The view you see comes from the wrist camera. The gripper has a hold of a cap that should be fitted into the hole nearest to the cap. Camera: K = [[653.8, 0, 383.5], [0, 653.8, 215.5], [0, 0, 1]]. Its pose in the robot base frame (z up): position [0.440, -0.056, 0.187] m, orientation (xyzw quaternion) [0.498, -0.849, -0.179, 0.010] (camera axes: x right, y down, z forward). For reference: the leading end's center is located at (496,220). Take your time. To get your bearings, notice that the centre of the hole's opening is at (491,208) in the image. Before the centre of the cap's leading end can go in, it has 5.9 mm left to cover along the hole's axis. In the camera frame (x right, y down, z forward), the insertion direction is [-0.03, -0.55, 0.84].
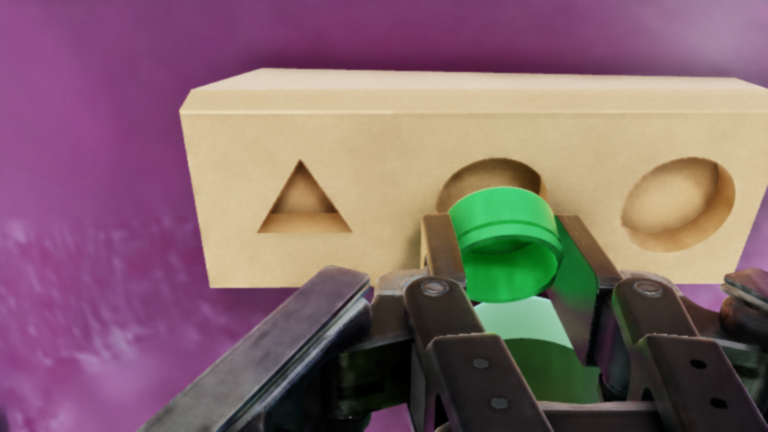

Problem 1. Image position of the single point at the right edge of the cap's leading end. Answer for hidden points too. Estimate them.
(550,208)

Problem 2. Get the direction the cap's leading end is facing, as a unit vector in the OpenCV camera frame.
[-0.01, -0.77, 0.64]

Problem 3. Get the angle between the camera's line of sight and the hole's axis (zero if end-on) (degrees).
34

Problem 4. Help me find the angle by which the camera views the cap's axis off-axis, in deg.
51

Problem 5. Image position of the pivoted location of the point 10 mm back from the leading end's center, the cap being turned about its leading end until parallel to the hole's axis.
(503,242)

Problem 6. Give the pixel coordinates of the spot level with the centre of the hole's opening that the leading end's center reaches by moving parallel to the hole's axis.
(492,208)

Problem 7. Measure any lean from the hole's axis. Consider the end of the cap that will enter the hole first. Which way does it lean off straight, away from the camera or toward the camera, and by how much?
Toward the camera, 16°

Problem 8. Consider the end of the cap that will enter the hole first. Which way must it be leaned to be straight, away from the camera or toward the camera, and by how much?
Away from the camera, 16°

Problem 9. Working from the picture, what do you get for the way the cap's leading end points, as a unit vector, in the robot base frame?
[0.52, -0.14, -0.84]

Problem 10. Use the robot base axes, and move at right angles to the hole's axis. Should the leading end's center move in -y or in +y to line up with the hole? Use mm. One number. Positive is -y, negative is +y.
-0.2

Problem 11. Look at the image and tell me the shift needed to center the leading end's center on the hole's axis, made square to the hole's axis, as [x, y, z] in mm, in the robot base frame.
[0.1, 0.2, 0.0]

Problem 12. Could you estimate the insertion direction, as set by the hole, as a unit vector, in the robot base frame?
[0.31, 0.03, -0.95]

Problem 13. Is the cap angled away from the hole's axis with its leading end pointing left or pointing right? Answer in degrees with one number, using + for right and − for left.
6
